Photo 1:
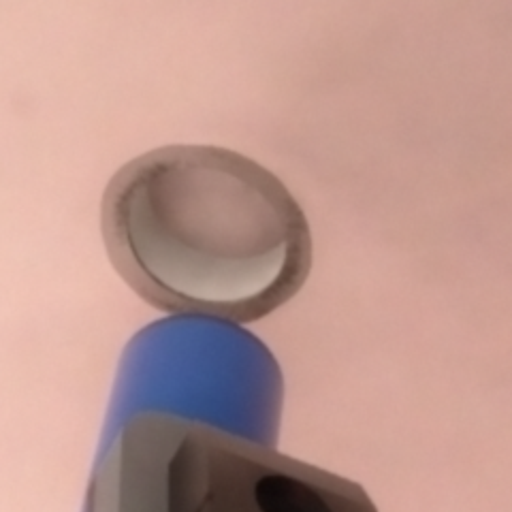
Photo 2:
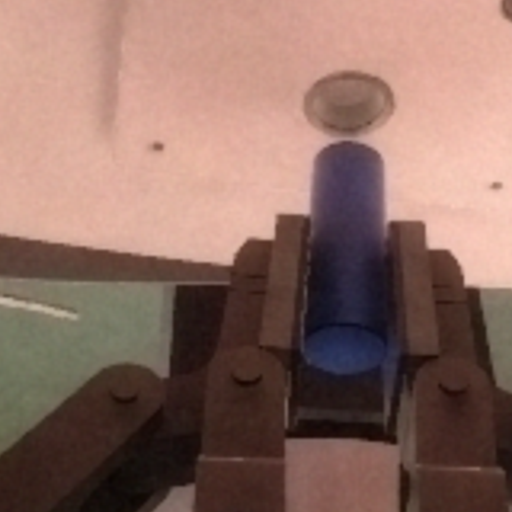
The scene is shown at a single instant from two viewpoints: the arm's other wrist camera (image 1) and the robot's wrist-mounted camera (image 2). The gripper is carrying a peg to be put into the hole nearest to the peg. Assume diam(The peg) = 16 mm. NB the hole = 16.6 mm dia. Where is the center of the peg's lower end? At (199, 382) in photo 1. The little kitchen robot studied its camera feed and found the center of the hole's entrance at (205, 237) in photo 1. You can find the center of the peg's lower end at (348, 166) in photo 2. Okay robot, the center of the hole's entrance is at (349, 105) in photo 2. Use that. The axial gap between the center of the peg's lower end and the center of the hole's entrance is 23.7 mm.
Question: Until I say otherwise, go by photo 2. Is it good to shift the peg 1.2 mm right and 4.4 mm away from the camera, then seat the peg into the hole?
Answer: Not yet. Tilt the peg's rear end 4° right and 5° away from the camera, pivoting on its leading end. Then make that move, and push it straight in.
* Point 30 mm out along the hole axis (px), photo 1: (137, 414)
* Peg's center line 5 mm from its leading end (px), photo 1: (194, 413)
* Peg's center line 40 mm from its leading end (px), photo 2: (345, 310)
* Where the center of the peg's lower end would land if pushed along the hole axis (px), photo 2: (343, 92)
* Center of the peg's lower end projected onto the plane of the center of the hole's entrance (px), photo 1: (248, 244)
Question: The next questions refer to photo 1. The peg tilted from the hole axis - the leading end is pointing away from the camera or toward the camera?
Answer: Away
